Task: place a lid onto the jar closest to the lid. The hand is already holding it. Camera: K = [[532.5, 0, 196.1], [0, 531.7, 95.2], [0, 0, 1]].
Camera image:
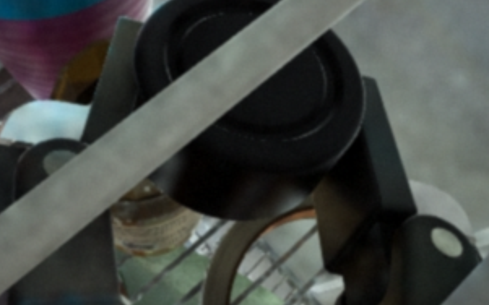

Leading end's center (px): (227, 124)
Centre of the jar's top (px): (129, 102)
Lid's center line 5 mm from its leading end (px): (234, 110)
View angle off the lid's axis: 38°
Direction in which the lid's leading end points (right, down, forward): [-0.21, 0.59, 0.78]
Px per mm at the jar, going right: 4.3
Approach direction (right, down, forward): [-0.04, 0.41, 0.91]
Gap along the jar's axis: 0.0102 m
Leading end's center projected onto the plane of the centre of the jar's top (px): (223, 140)
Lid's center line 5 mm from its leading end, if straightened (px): (230, 115)
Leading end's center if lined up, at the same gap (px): (125, 84)
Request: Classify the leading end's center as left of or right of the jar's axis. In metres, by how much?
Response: 0.0217 m right
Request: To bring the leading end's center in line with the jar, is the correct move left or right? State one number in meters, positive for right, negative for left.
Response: -0.0217
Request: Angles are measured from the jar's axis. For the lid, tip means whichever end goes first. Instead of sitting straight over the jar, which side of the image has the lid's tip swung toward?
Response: Left
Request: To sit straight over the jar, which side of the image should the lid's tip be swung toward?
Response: Right
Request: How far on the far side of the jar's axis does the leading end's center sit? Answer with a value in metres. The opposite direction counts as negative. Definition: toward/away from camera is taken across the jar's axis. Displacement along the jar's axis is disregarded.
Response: -0.0091
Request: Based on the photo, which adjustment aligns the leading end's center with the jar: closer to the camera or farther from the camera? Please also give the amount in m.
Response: 0.0091 m farther
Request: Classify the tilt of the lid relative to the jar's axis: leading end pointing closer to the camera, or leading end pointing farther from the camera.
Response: Closer
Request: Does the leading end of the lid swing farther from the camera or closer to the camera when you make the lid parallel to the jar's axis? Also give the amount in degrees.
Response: 13° farther
